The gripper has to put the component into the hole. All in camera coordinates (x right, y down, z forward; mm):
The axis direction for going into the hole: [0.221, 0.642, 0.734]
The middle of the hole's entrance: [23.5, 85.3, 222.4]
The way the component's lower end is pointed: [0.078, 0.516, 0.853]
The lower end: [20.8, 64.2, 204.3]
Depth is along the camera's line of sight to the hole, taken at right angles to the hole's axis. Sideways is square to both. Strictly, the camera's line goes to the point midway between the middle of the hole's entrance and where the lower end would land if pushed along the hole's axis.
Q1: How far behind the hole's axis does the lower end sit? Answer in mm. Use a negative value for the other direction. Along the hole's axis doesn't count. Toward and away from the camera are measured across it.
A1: 2.8

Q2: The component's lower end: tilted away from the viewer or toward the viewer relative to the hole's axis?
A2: away

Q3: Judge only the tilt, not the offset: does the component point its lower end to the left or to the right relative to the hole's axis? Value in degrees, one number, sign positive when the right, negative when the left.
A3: -5

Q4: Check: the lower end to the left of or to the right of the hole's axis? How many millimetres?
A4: right, 4.4 mm
